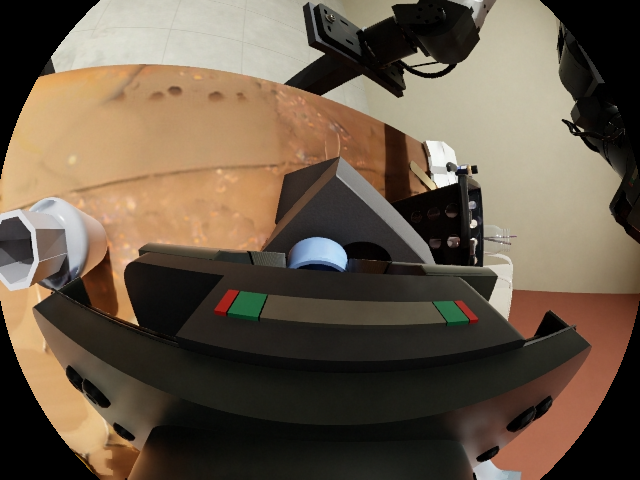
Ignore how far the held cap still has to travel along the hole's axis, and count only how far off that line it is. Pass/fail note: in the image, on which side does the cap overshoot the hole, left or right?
Left
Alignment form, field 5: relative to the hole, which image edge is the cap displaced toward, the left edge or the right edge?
Left edge
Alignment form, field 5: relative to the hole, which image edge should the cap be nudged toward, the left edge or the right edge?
Right edge
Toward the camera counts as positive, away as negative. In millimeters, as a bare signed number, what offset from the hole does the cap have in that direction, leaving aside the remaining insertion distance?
5
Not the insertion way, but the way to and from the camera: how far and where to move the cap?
5 mm farther from the camera
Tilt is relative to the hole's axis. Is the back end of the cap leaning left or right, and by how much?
Right, 7°
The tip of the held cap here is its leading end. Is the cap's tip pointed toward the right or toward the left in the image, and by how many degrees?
Toward the left, 7°
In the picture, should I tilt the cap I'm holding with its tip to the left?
No
